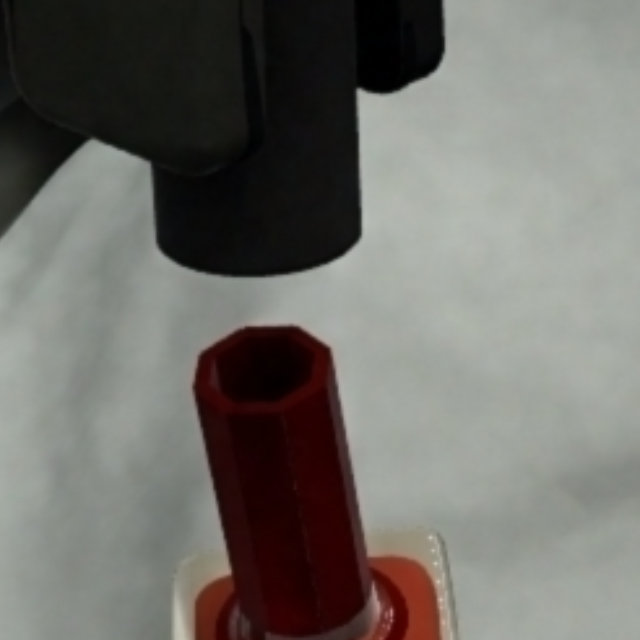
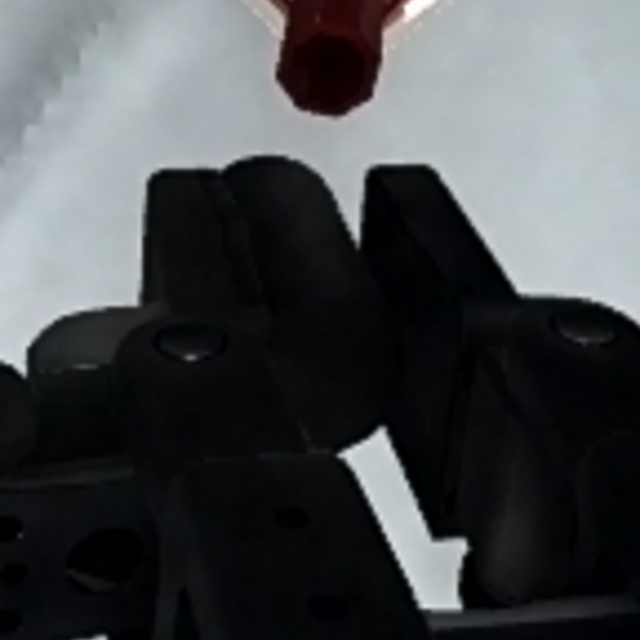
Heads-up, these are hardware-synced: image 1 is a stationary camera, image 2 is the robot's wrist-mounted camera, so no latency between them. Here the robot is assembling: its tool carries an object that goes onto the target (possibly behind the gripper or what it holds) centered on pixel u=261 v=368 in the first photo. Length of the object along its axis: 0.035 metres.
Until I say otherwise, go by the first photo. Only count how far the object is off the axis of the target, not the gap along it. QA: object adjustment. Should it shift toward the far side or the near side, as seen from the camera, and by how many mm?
Far side, 10 mm
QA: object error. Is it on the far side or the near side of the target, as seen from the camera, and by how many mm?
Near side, 10 mm
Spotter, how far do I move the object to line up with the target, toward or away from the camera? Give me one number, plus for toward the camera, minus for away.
-10 mm
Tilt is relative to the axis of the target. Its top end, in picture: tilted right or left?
right
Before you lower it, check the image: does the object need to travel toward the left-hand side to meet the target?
Yes
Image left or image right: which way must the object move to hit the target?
Image left
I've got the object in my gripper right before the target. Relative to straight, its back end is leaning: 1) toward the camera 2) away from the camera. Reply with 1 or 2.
2
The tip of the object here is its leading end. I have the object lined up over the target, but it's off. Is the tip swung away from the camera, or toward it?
Toward the camera.
